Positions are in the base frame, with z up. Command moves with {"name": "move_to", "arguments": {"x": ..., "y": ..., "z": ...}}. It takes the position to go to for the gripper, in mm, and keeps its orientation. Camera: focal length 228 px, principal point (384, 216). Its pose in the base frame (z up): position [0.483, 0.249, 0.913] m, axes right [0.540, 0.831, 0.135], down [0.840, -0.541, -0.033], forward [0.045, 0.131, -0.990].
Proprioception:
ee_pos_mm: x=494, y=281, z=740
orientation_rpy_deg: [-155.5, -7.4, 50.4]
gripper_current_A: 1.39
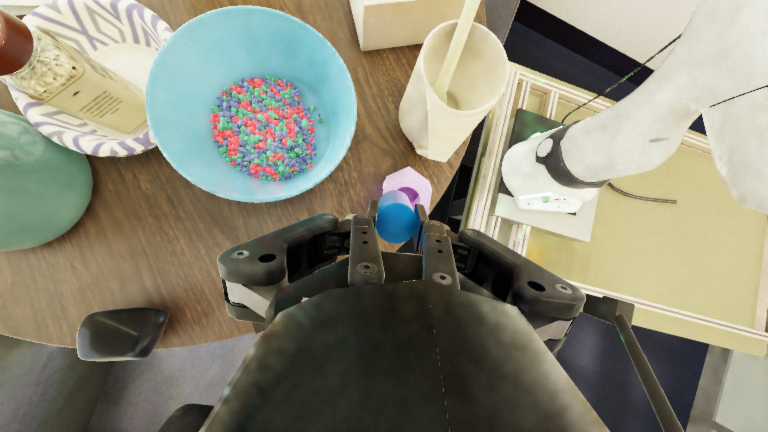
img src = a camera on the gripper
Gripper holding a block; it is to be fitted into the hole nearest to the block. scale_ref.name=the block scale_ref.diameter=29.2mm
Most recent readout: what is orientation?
[-155.5, -7.4, 50.4]

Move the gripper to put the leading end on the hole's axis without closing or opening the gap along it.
{"name": "move_to", "arguments": {"x": 502, "y": 288, "z": 741}}

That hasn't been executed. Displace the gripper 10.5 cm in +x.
{"name": "move_to", "arguments": {"x": 599, "y": 281, "z": 740}}
